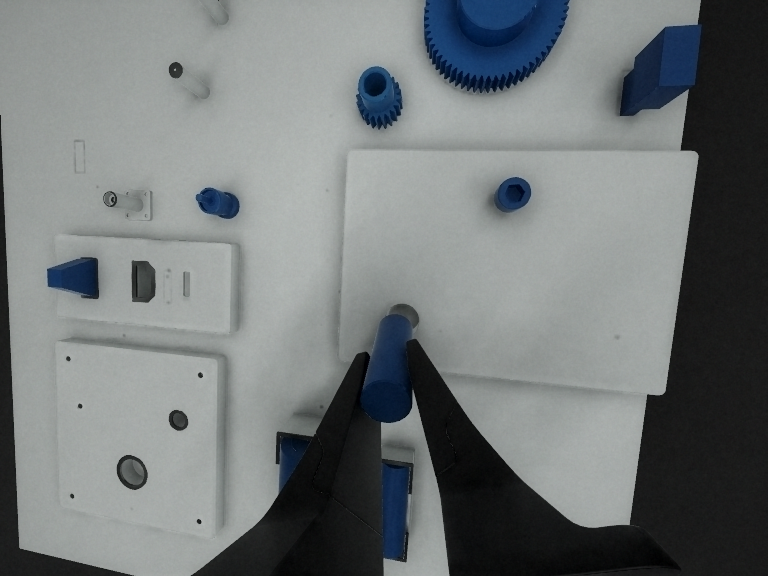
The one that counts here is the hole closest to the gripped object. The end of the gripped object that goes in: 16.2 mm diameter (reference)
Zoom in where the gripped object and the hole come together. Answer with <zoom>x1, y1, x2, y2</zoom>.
<zoom>310, 260, 480, 430</zoom>
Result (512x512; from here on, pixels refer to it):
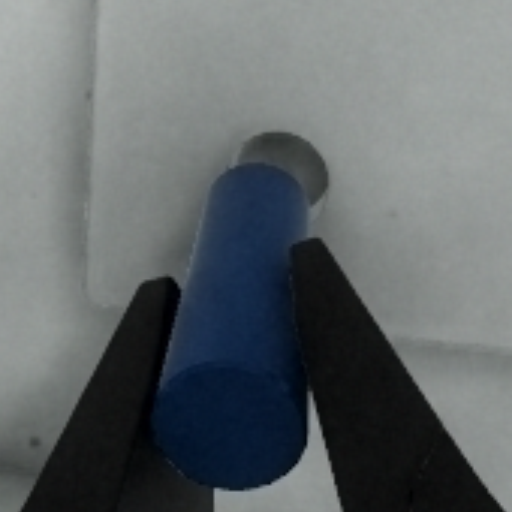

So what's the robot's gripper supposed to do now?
Swing the gripped object's tail end 3° left and 14° toward the top of the picture, pivoting on its leading end. Shift the gripped object 2.3 mm right and 2.7 mm toward the top of the picture. Then push it straight in.
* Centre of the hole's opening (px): (276, 183)
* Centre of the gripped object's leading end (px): (257, 209)
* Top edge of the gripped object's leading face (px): (256, 161)
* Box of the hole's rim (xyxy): [226, 132, 328, 233]
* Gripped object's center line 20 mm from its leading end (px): (247, 276)
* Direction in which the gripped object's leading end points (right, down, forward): [0.10, -0.31, 0.94]

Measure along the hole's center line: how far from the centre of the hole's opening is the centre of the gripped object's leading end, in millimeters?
Hard to tell from nearly end-on: probably 0 to 12 mm. A side view would settle it.
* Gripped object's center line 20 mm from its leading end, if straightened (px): (240, 240)
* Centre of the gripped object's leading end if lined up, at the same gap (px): (272, 192)
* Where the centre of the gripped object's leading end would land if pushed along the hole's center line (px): (262, 199)
